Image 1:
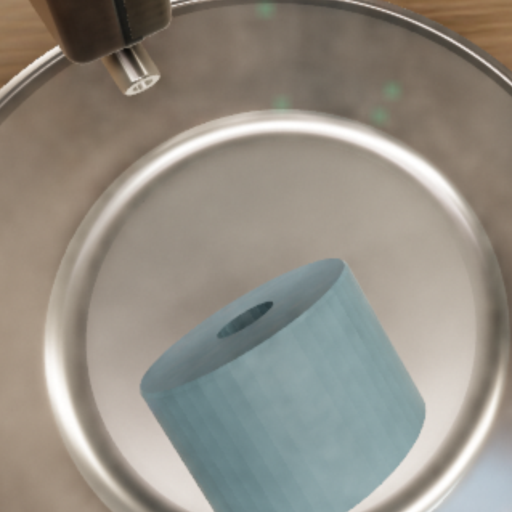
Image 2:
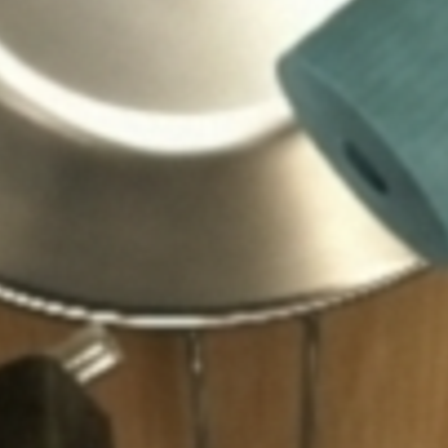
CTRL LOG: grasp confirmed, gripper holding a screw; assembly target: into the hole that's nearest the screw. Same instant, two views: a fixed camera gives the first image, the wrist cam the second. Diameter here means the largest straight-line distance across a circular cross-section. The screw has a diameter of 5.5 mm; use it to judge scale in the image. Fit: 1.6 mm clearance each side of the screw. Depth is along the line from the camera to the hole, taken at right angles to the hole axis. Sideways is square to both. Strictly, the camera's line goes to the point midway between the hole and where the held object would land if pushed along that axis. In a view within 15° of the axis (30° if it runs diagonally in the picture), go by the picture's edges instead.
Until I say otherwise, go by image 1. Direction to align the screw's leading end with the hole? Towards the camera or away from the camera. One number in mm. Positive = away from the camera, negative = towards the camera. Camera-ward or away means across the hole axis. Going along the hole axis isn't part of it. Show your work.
Image 1: leading end at (142, 85), hole at (245, 319)
Image 2: leading end at (109, 342), hole at (362, 166)
Let g be the gap along the axis, d the offset away from image 1's camera, and s the offset to the right in image 1
s ≈ 4.0 mm
In image 1 it looks 34.1 mm out along the axis: 0.98 g + 0.22 d = 34.1
In image 2 it looks -2.7 mm across the axis (down is positive): -0.77 d - 0.64 s = -2.7
Solving: g = 34.8 mm, d = 0.2 mm
So: -0.2
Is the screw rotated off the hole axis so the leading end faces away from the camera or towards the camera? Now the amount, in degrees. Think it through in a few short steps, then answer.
Leading end at (142, 85)
10 mm back along its center line: (103, 23)
If it were straight, that would be at (104, 18)
The difference has a component of 2.5 px away from the camera
At about 1.52 px/mm, that's 2.5 / 1.52 = 1.6 mm
Its tail end leans asin(1.6 / 10) = 9° that way, so its leading end points towards the camera
So: Towards, 9 degrees
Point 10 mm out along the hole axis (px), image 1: (209, 258)
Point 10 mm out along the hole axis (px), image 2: (297, 221)
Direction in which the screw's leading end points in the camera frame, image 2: [0.83, -0.56, -0.06]
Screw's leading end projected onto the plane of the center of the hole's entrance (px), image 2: (351, 144)
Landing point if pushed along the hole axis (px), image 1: (270, 303)
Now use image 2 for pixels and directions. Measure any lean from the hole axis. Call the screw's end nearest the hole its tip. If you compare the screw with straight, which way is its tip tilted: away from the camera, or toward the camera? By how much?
Toward the camera, 7 degrees
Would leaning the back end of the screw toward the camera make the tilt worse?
No
